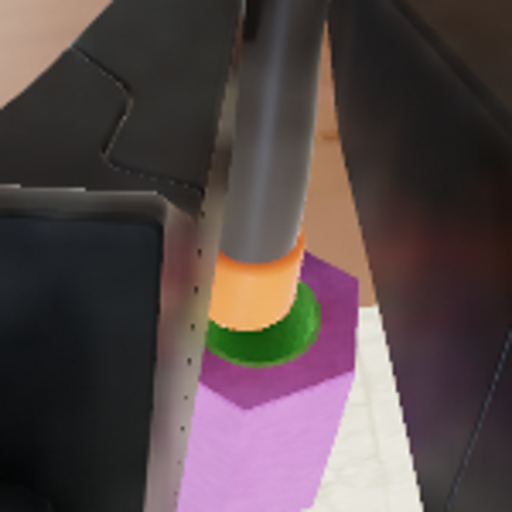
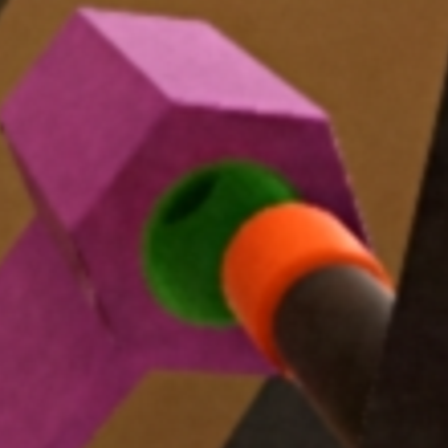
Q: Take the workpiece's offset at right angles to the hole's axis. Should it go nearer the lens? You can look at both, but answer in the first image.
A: No
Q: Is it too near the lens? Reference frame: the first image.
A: Yes
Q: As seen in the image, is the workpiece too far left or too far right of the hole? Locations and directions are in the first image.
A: Too far left
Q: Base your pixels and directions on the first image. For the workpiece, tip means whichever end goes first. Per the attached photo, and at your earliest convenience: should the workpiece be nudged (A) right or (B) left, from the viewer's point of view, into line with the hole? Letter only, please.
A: A
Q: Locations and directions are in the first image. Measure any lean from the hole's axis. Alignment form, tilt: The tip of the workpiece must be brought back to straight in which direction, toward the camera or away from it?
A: The tip must be brought back 1.5° away from the camera.
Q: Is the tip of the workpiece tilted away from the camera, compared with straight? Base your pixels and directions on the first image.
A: No
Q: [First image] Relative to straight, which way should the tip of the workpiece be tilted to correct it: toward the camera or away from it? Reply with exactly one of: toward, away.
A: away
